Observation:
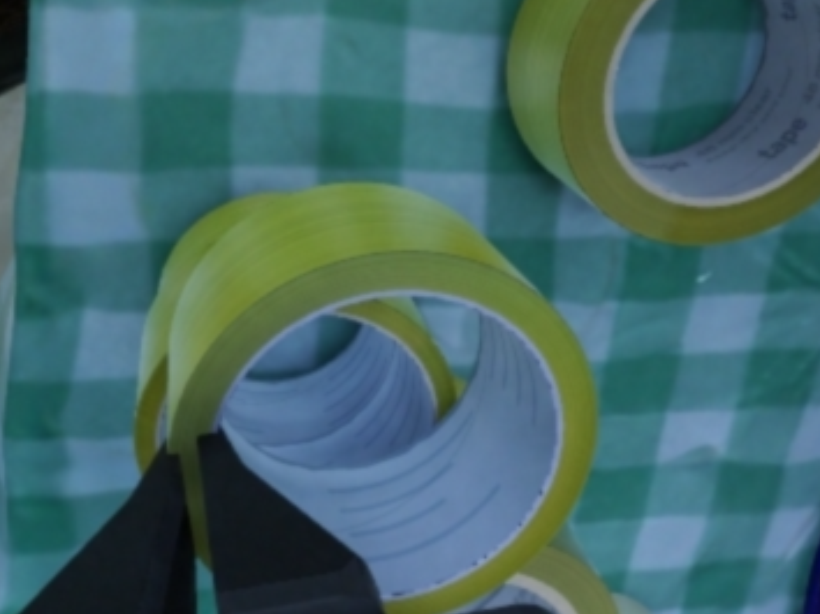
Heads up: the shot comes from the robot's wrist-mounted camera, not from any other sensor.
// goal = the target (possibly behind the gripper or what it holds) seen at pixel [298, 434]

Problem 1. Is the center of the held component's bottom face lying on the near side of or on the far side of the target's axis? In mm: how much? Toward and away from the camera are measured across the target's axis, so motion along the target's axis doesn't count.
25 mm to the near side

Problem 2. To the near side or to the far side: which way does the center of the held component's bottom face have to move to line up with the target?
far side

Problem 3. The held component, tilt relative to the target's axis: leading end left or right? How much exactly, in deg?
1° left

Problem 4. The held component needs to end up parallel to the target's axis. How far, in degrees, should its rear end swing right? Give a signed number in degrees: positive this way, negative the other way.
-1

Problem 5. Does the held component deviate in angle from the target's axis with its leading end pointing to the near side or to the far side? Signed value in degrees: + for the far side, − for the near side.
3

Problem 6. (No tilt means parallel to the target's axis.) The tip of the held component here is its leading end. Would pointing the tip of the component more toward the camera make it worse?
No

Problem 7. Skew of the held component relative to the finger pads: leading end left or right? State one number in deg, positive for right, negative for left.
0

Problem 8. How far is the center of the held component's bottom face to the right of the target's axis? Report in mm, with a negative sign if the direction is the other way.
18

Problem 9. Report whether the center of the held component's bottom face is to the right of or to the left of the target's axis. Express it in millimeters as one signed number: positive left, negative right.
-18

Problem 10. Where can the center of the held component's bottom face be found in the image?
[344, 347]

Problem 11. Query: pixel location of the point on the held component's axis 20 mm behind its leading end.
[363, 393]

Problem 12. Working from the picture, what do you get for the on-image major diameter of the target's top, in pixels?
328

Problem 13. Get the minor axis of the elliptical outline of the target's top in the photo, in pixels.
267

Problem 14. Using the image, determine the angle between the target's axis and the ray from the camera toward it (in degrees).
42

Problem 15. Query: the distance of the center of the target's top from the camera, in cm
22.2 cm

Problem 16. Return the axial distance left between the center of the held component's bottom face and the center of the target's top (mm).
3

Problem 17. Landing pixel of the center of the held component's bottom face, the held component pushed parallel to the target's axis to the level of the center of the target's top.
[342, 341]
